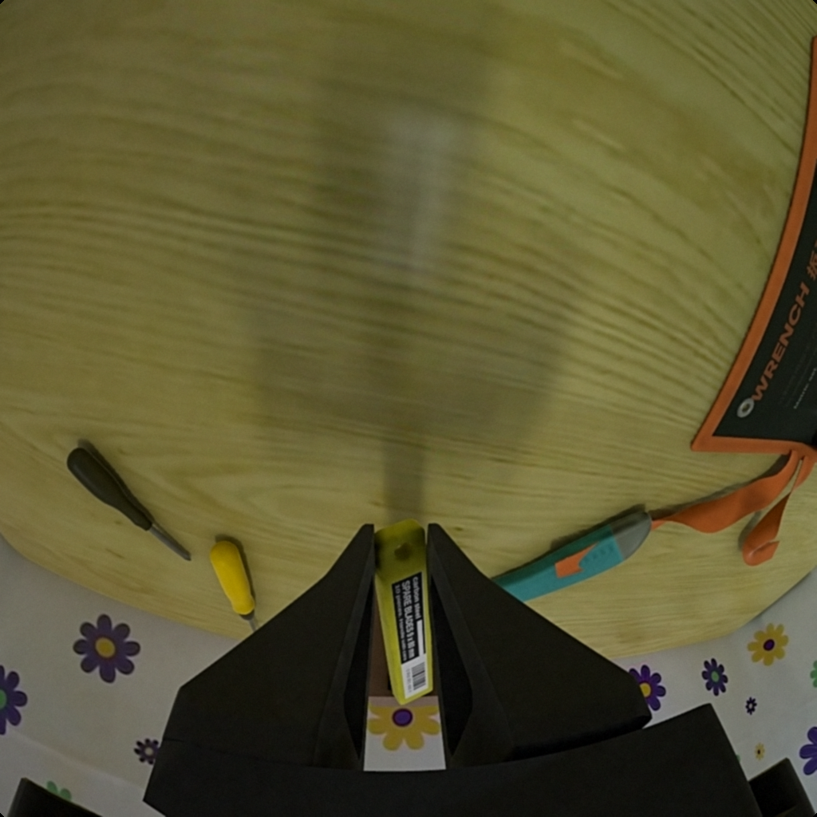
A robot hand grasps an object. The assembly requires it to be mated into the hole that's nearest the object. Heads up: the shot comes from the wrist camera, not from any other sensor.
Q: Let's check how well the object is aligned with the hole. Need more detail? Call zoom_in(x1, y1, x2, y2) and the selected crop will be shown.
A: zoom_in(360, 620, 470, 730)
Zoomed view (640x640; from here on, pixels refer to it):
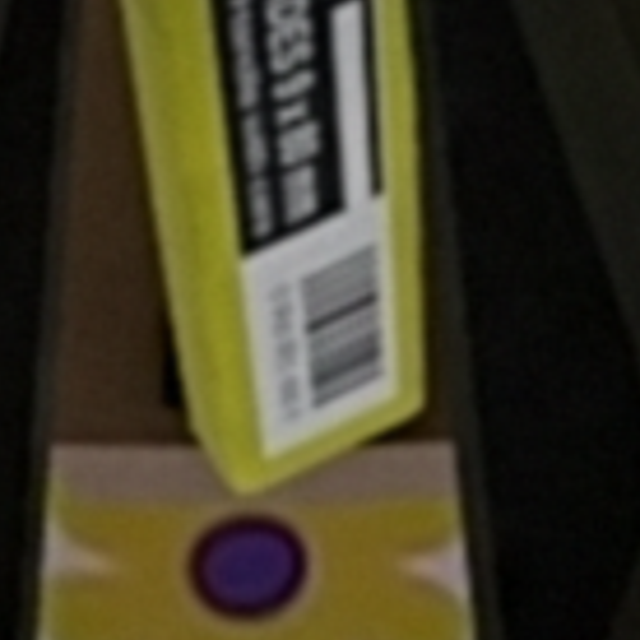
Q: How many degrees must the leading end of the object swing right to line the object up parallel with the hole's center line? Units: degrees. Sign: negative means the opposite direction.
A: -1.0
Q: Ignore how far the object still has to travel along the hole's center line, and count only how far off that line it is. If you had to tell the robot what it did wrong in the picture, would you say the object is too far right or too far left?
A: I'd say it's too far right.
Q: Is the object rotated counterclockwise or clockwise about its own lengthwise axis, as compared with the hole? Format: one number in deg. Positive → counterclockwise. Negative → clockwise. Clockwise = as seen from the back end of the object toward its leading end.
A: +29.1
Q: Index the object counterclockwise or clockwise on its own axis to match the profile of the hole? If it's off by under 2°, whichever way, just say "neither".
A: Clockwise
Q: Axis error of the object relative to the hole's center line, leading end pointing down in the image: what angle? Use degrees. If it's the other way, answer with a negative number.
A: +13.2
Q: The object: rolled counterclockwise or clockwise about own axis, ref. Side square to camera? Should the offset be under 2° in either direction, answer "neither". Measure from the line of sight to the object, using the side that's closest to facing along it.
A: Counterclockwise
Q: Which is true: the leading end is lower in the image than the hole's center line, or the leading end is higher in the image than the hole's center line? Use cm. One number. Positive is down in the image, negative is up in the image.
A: +0.67
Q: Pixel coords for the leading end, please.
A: x=308, y=421
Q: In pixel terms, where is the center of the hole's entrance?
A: x=260, y=356
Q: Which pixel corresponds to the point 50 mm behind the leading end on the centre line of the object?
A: x=277, y=88
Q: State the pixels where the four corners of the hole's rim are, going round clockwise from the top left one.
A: x=149, y=305, x=370, y=303, x=373, y=405, x=147, y=407
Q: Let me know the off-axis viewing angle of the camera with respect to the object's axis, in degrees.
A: 26.0°
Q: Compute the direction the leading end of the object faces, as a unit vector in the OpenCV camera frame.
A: [0.05, 0.92, 0.39]
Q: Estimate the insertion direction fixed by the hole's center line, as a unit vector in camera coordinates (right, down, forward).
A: [0.03, 0.81, 0.59]
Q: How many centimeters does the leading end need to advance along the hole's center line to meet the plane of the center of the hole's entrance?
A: Hard to tell from nearly end-on: roughly 0.00 to 0.80 cm. A look from the side would help.
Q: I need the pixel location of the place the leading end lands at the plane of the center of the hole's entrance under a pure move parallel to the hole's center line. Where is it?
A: x=310, y=430
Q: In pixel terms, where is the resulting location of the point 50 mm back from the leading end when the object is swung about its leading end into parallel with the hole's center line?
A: x=290, y=248
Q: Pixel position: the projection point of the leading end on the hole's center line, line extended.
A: x=258, y=345
